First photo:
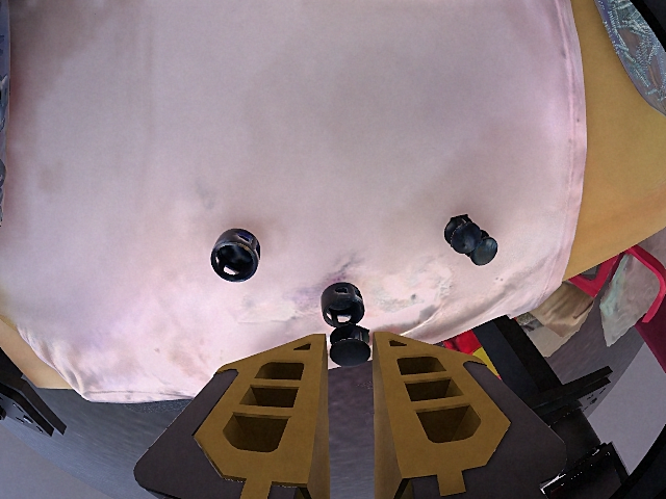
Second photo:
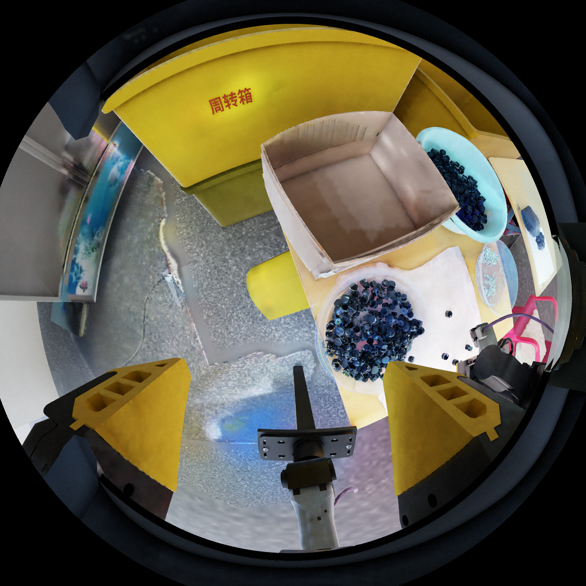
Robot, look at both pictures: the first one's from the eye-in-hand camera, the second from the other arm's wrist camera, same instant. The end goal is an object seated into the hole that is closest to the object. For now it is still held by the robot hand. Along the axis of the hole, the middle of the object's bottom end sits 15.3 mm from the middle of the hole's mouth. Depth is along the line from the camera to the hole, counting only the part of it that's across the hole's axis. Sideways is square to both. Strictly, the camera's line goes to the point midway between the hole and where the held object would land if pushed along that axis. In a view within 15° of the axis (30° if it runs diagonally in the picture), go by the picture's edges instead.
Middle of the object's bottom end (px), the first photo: [349, 337]
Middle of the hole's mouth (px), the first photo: [344, 314]
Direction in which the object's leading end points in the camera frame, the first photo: [0.02, -0.50, 0.86]
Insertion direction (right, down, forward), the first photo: [-0.11, -0.50, 0.86]
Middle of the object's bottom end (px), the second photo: [460, 363]
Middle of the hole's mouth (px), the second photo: [456, 363]
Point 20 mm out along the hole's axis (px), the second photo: [462, 364]
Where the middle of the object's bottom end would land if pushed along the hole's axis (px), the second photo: [456, 361]
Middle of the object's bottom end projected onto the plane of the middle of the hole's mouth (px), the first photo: [343, 307]

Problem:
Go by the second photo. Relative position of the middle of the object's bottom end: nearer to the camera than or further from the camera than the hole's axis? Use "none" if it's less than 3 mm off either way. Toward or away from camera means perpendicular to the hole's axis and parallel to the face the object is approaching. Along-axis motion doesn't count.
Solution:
none

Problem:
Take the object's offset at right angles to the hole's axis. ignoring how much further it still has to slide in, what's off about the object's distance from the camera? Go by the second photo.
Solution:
it's too close

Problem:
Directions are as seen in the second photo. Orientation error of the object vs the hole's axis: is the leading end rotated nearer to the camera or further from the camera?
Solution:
Further

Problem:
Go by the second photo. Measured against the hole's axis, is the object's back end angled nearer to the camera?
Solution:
Yes
